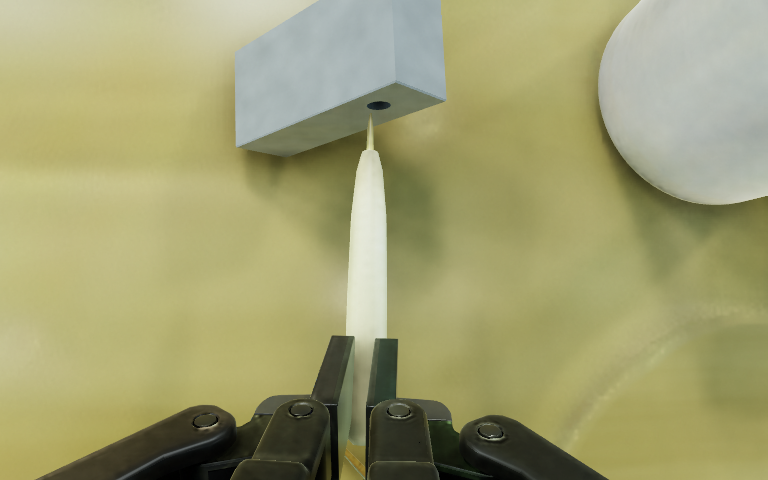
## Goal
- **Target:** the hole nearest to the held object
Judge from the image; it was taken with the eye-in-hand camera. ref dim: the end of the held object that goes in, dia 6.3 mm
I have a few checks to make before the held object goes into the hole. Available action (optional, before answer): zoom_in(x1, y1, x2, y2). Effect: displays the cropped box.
zoom_in(290, 50, 440, 200)
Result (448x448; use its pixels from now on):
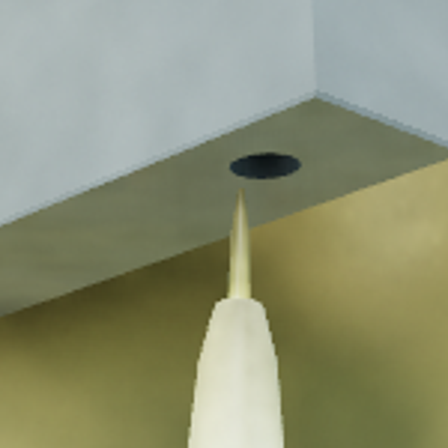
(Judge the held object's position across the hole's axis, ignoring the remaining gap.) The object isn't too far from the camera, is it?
No, it isn't.
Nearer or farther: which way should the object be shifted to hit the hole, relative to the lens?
Farther
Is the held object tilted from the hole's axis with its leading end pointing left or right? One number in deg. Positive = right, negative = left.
3
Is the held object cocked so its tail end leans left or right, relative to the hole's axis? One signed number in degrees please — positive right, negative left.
-3
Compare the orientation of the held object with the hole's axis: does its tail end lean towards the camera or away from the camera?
Towards
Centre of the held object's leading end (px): (241, 189)
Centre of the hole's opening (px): (265, 166)
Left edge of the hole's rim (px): (228, 167)
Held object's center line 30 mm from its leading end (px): (236, 440)
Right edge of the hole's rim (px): (301, 164)
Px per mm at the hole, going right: 8.8
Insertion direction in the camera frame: [-0.04, -0.99, 0.12]
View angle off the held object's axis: 60 degrees
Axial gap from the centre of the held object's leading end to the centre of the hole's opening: 3.9 mm
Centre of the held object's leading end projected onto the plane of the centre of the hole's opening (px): (239, 155)
